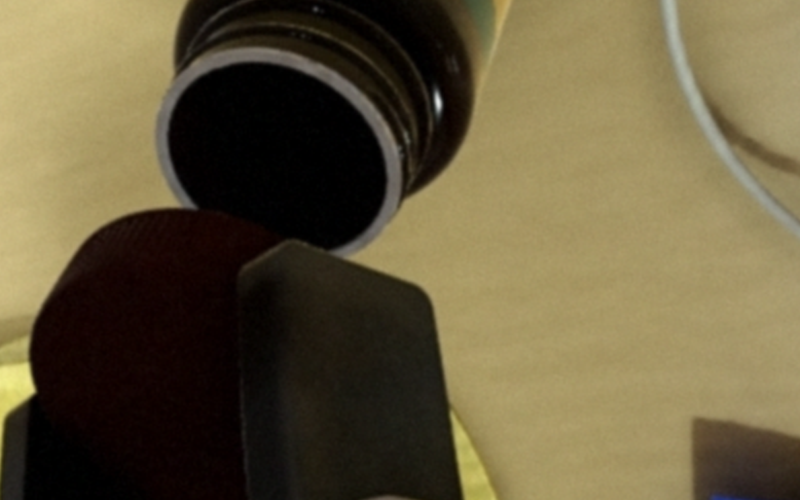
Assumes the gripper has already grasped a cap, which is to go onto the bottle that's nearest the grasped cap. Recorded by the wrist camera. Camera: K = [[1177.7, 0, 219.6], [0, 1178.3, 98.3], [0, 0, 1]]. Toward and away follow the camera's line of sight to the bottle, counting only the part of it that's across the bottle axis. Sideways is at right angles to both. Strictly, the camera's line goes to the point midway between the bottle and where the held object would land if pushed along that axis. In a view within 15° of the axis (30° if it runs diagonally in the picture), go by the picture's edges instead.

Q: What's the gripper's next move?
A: Shift the cap 5.1 mm to the left and 4.3 mm nearer to the camera. Then push it straight on.
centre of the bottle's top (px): (273, 163)
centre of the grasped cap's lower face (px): (221, 348)
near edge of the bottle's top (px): (322, 66)
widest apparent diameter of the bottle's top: 260 px
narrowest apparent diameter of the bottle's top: 201 px
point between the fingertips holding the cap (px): (197, 342)
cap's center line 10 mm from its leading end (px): (190, 410)
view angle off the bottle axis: 39°
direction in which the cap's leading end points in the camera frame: [0.35, -0.52, 0.78]
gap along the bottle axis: 29.8 mm
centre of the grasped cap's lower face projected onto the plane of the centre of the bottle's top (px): (294, 202)
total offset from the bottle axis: 6.6 mm
